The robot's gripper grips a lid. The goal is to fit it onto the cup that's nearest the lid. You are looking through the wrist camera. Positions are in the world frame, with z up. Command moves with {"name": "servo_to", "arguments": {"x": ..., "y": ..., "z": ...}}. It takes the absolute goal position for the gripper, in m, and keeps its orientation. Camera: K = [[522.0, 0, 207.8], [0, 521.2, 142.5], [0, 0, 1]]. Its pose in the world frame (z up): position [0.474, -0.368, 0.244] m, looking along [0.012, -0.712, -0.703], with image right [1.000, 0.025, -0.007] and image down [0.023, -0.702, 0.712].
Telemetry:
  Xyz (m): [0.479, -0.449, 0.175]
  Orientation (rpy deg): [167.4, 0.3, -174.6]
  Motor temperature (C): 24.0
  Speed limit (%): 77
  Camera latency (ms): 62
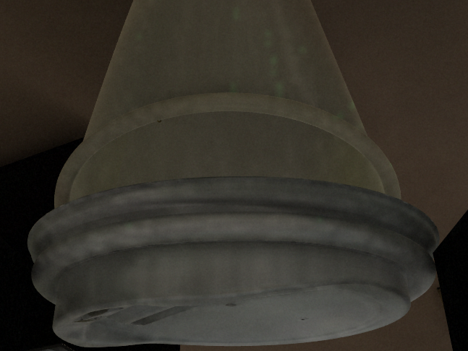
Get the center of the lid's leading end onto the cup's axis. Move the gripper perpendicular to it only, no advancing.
{"name": "servo_to", "arguments": {"x": 0.479, "y": -0.455, "z": 0.175}}
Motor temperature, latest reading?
24.0 C
